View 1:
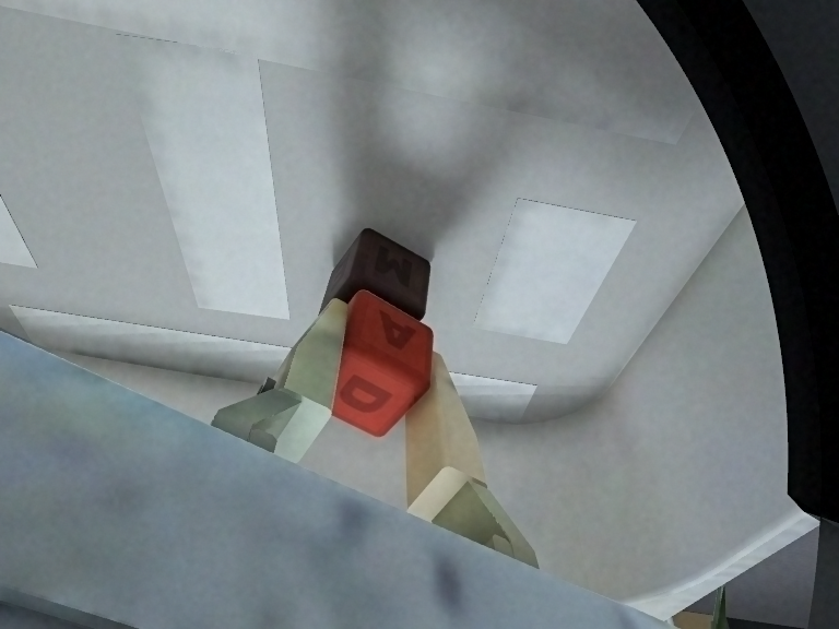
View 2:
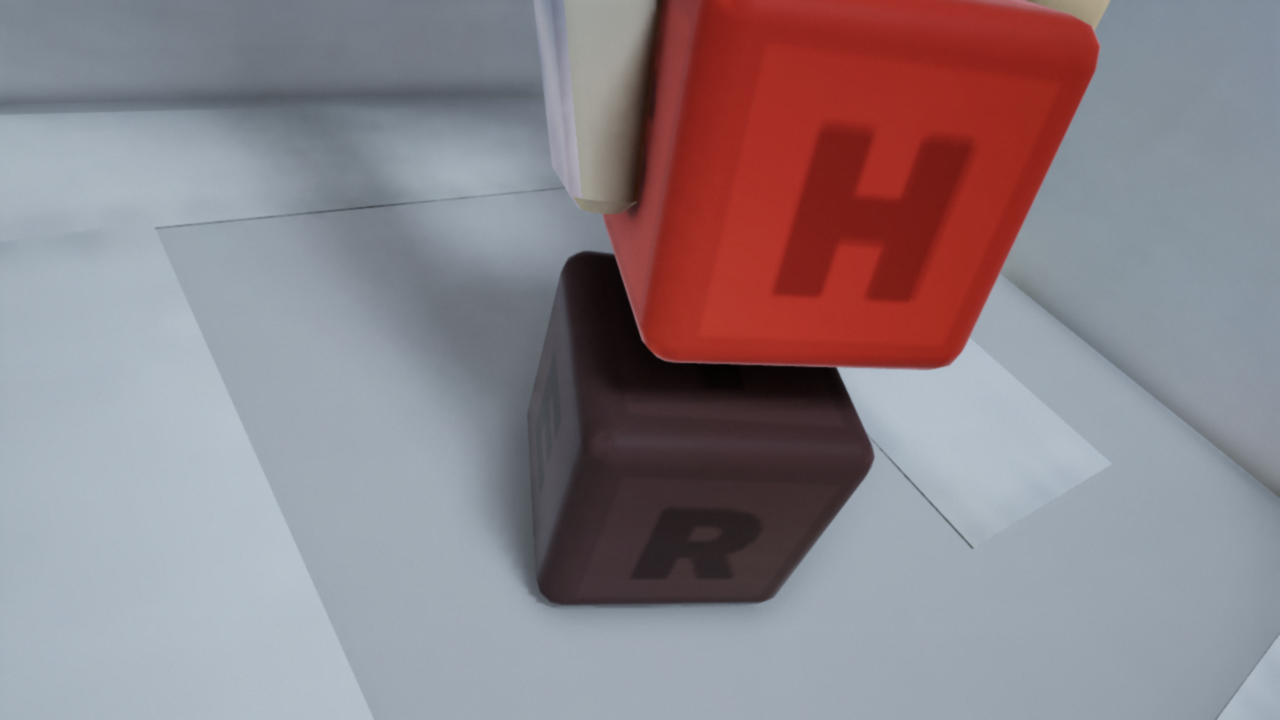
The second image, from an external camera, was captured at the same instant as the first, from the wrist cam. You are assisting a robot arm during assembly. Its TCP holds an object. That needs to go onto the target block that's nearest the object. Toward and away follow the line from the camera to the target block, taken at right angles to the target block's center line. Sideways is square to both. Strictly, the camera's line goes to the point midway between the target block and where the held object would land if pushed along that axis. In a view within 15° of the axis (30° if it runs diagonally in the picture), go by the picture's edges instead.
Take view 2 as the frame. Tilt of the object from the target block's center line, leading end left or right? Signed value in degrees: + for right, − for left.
9

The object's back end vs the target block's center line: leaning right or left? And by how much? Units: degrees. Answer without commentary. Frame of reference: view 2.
left, 9°

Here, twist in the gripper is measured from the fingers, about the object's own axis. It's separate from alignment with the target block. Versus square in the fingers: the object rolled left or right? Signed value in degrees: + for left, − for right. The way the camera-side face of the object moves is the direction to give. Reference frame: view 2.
1

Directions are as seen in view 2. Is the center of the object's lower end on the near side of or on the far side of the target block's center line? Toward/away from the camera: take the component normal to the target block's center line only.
far side

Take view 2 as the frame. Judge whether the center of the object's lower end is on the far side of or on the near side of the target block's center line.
far side

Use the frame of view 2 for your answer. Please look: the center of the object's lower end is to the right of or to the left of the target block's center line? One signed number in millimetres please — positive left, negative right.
-2

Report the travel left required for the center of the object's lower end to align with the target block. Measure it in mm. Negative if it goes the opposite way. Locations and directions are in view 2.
2

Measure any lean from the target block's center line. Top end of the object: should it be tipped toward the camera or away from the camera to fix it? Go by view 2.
toward

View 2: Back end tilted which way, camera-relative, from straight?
Away from the camera.

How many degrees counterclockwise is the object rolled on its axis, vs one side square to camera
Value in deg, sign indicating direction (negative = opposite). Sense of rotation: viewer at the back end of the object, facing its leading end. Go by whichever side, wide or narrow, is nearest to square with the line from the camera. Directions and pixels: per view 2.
25

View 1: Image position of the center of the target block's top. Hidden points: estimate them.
[369, 321]

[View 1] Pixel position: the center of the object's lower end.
[376, 335]

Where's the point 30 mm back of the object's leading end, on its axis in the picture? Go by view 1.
[366, 387]

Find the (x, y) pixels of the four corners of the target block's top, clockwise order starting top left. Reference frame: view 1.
[352, 279], [424, 317], [383, 357], [316, 326]

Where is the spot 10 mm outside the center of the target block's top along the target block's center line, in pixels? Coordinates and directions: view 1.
[365, 340]

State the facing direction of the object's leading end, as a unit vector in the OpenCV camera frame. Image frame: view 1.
[0.05, -0.58, 0.82]

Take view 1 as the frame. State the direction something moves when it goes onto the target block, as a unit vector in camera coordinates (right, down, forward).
[0.09, -0.72, 0.69]

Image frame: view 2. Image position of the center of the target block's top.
[716, 340]

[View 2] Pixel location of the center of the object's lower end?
[758, 293]

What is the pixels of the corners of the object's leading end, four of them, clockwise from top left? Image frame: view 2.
[600, 223], [833, 240], [955, 380], [646, 371]

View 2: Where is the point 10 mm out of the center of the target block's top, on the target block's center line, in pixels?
[745, 274]

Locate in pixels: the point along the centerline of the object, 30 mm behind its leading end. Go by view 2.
[835, 16]

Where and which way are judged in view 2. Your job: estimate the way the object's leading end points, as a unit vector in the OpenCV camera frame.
[-0.15, 0.82, 0.55]

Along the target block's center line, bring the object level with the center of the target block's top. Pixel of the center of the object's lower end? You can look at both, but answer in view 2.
[739, 332]

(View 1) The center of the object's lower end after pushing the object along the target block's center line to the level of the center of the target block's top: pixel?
[378, 323]
